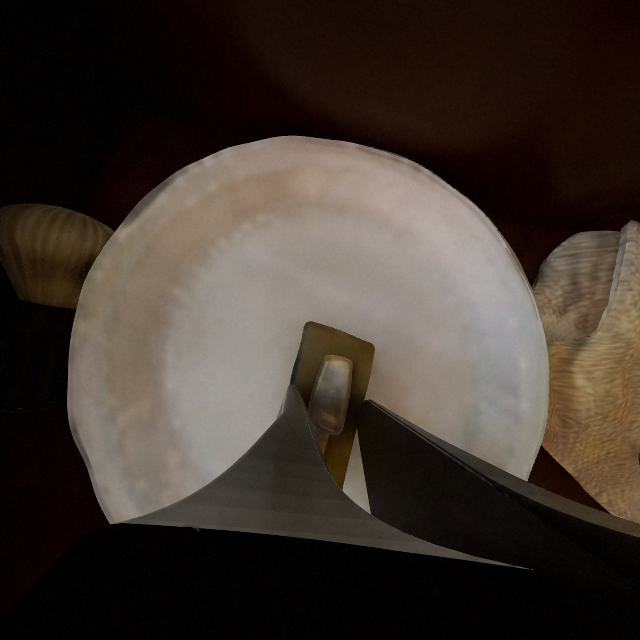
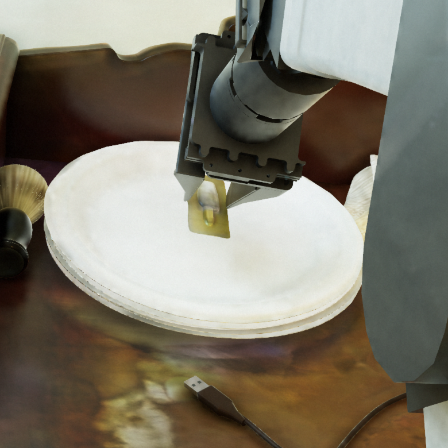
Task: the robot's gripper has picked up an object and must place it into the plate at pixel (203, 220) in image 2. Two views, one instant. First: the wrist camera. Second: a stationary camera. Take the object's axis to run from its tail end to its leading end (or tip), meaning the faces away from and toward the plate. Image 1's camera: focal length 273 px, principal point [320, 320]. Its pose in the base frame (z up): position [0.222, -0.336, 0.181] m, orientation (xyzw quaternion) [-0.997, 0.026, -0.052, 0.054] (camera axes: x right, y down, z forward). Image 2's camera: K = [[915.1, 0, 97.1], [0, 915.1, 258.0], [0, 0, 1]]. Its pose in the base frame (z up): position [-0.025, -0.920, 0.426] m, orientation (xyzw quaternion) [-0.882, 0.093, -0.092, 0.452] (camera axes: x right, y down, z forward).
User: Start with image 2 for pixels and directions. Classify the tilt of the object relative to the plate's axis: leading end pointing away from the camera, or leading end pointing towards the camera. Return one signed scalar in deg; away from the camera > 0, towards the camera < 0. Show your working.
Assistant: If it were straight, the object would be seen about 59° from end-on
It's seen about 52° from end-on
Its tail end leans 59 - 52 = 7° towards the camera, so its leading end points away from the camera
=> 7
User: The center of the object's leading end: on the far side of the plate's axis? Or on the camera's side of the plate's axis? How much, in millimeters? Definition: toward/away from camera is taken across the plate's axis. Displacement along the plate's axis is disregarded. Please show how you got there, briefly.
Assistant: Leading end at [206, 204], plate at [203, 220]
Gap along the axis ≈ 26.0 mm
Pushed straight in, it lands at [201, 232]
Its miss has a component of 11.7 px towards the camera
Scale that way ≈ 0.67 px/mm
Offset = 11.7 / 0.67 = 17.5 mm
=> camera's side, 17.5 mm
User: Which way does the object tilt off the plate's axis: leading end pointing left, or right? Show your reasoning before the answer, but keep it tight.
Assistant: Leading end at [206, 204]
10 mm back along its center line: [209, 194]
If it were straight, that would be at [207, 193]
The difference has a component of 1.8 px right
At about 1.31 px/mm, that's 1.8 / 1.31 = 1.4 mm
Its tail end leans asin(1.4 / 10) = 8° that way, so its leading end points left
=> left
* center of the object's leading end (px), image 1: [322, 411]
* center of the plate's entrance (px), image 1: [329, 368]
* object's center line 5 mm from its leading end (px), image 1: [325, 416]
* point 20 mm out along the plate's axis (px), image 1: [335, 371]
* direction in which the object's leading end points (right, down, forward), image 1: [-0.18, -0.06, 0.98]
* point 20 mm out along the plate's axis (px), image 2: [206, 199]
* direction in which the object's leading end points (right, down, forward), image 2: [-0.19, 0.71, 0.68]
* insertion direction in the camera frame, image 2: [-0.08, 0.82, 0.57]
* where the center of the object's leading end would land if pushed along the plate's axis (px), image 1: [317, 400]
